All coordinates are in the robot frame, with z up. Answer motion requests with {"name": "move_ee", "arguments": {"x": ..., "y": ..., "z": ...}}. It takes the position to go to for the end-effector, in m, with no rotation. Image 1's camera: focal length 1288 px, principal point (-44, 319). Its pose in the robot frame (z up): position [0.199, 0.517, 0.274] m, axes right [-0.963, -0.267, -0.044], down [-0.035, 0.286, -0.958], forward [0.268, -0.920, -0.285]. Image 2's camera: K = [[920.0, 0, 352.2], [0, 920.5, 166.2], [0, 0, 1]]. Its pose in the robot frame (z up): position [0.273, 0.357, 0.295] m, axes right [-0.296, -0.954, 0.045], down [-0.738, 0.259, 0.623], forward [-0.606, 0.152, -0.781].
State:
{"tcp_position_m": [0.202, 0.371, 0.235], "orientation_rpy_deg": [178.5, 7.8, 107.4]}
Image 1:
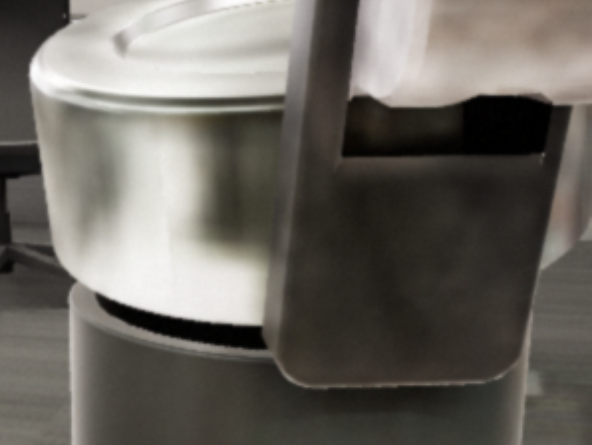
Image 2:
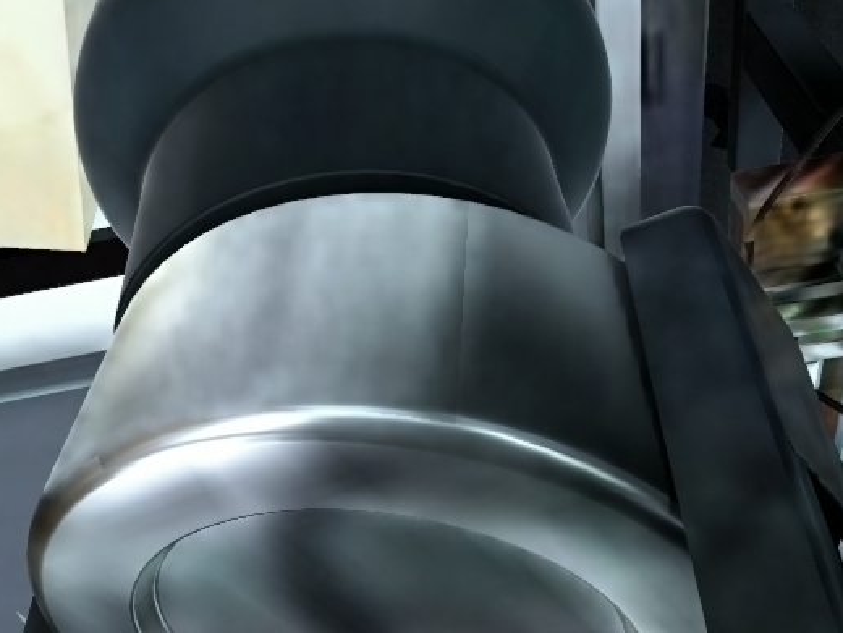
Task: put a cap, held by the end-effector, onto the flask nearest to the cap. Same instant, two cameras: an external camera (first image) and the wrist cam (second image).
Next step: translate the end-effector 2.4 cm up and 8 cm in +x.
{"name": "move_ee", "arguments": {"x": 0.282, "y": 0.371, "z": 0.259}}

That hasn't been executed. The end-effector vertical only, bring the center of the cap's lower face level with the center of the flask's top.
{"name": "move_ee", "arguments": {"x": 0.202, "y": 0.371, "z": 0.227}}

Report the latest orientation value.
[178.5, 7.8, 107.4]
